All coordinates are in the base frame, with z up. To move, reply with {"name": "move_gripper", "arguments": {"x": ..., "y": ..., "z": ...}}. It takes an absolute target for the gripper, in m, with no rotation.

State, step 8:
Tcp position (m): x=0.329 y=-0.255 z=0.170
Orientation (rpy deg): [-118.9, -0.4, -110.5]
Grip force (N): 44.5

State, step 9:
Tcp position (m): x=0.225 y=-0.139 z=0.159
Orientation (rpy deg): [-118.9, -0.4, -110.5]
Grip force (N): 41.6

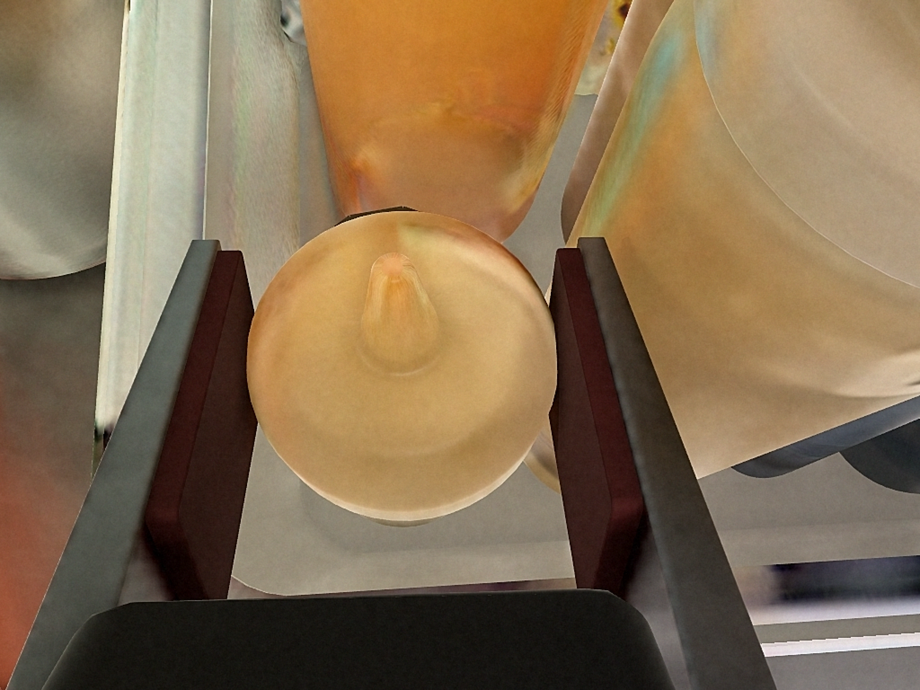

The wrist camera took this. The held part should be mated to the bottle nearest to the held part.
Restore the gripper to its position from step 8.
{"name": "move_gripper", "arguments": {"x": 0.329, "y": -0.255, "z": 0.170}}

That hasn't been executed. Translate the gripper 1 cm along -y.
{"name": "move_gripper", "arguments": {"x": 0.225, "y": -0.149, "z": 0.159}}
